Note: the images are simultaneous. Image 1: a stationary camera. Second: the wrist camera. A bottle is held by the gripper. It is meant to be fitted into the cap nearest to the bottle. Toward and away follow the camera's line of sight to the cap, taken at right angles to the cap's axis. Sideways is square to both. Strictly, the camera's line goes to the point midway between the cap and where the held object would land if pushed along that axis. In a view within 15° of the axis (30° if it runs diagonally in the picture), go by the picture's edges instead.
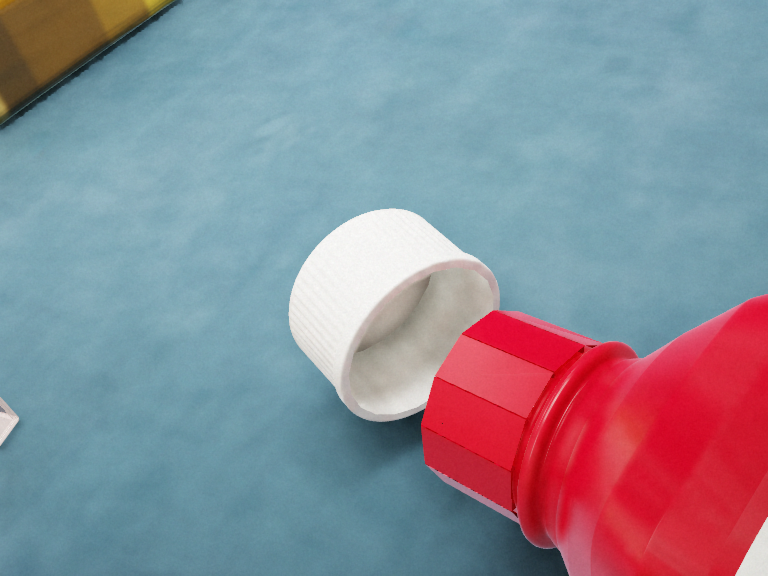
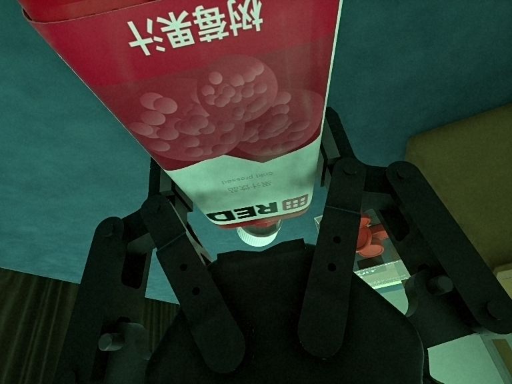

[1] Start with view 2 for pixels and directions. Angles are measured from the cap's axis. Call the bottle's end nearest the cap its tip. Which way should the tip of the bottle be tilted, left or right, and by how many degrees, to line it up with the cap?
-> Left, 11 degrees

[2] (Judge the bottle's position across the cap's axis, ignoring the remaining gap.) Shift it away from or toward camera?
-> Away

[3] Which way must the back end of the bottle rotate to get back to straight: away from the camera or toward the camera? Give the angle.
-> Away from the camera, 13°

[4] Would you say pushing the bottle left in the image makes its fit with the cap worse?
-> No

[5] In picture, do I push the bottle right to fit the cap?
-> No

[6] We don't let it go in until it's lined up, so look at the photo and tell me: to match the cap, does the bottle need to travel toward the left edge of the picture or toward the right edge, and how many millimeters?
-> Toward the left edge, 0.7 mm
